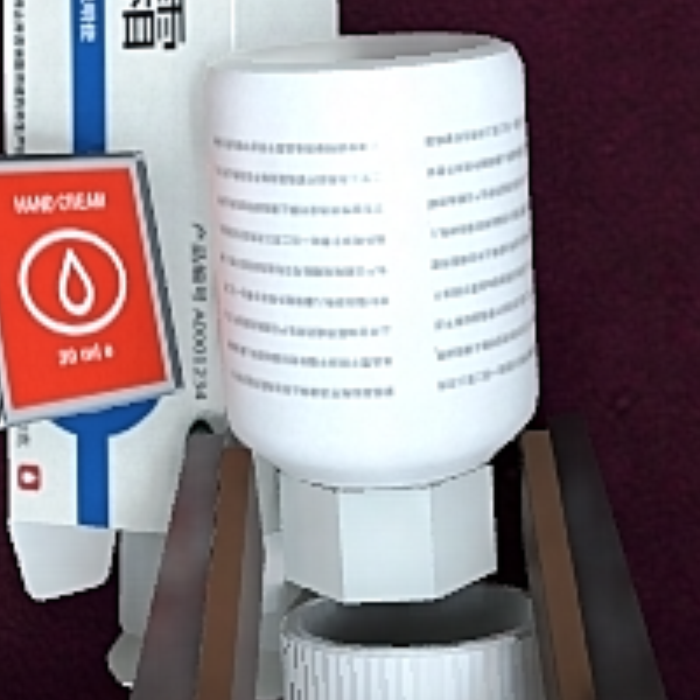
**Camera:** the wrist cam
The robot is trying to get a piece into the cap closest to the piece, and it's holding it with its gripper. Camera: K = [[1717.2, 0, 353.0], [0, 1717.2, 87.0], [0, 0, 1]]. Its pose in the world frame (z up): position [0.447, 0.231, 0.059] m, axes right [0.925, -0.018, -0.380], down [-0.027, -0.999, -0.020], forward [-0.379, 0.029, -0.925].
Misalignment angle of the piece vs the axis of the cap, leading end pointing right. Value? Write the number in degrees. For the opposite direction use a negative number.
0.0

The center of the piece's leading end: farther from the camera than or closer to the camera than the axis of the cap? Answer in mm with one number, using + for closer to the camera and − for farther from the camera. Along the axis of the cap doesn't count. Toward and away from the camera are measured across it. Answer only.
-2

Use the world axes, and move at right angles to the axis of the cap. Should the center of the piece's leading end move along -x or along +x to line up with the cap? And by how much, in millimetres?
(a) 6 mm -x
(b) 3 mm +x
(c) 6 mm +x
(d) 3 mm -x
b

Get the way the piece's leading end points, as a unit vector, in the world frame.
[-0.02, -0.99, -0.15]

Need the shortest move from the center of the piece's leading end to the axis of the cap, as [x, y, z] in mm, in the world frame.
[3.1, 0.1, 1.1]

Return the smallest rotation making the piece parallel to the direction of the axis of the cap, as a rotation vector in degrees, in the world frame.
[-9, 0, 3]

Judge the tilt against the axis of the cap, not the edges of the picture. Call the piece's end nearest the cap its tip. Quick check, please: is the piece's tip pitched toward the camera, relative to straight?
No

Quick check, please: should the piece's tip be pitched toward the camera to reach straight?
Yes
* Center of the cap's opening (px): x=417, y=613
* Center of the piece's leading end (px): x=391, y=558
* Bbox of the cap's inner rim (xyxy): [298, 583, 535, 647]
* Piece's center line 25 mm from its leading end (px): x=378, y=332
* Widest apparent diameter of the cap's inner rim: 238 px
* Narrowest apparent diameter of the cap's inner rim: 62 px
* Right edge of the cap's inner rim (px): x=537, y=606
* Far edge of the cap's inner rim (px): x=414, y=583
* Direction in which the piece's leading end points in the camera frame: [0.06, 0.99, 0.11]
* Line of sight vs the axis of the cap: 75.5 degrees
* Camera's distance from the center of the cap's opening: 19.1 cm
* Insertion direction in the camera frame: [0.06, 1.00, -0.05]
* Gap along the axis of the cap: 5 mm
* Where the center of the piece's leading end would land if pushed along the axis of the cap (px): x=394, y=609
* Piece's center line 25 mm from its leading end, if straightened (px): x=377, y=325
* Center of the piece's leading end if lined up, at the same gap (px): x=414, y=561
